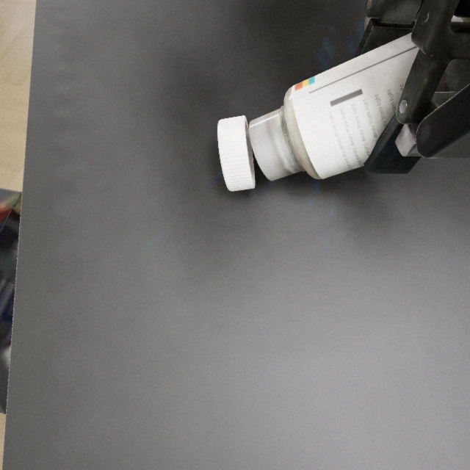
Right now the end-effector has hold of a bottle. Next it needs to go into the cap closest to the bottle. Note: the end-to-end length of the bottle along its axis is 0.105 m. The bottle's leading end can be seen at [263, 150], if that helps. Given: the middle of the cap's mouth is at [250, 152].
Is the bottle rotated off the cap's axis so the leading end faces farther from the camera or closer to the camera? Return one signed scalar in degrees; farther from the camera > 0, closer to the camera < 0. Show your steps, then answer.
If it were straight, the bottle would be seen about 88° from end-on
It's seen about 74° from end-on
Its rear end leans 88 - 74 = 14° closer to the camera, so its leading end points farther from the camera
Answer: +14
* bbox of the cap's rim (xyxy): [245, 120, 254, 183]
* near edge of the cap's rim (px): [247, 152]
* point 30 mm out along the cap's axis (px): [304, 144]
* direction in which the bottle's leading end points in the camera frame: [-0.87, 0.25, 0.41]
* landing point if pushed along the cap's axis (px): [250, 152]
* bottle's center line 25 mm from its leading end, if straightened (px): [308, 144]
